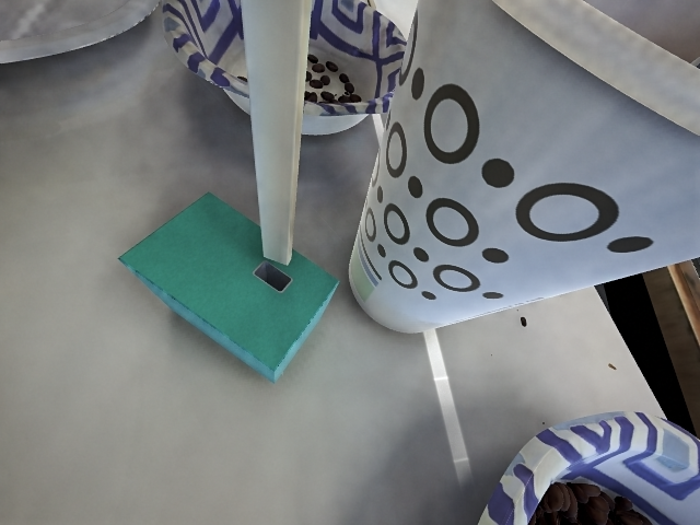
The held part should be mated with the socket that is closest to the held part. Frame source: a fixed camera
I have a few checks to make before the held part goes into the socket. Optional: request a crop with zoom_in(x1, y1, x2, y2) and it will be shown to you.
zoom_in(210, 200, 320, 310)
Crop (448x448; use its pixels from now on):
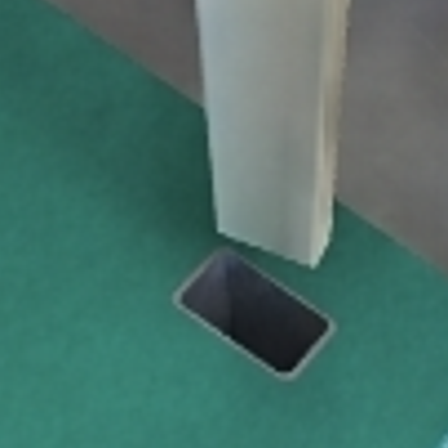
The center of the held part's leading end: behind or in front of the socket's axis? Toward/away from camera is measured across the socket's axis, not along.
behind
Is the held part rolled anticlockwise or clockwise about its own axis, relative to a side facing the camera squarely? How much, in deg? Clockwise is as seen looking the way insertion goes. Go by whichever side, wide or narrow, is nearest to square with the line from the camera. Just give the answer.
23° clockwise
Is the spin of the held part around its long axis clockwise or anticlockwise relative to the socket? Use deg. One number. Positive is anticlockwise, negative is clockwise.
+15
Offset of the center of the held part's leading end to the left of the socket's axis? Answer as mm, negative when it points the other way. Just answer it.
-1.2
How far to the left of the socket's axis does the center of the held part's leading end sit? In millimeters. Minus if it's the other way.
-1.2
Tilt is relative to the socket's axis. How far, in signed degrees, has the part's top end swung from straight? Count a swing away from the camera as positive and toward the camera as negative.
+2°
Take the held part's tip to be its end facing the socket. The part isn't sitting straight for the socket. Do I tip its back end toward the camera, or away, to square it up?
Toward
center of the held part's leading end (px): (273, 233)
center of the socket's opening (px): (255, 312)
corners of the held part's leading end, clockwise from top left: (232, 198), (331, 235), (315, 269), (214, 231)
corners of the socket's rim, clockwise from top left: (225, 249), (332, 323), (286, 378), (175, 300)
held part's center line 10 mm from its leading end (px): (274, 152)
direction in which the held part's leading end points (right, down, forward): [-0.23, 0.48, 0.85]
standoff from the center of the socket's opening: 6.9 mm
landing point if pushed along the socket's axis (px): (272, 277)
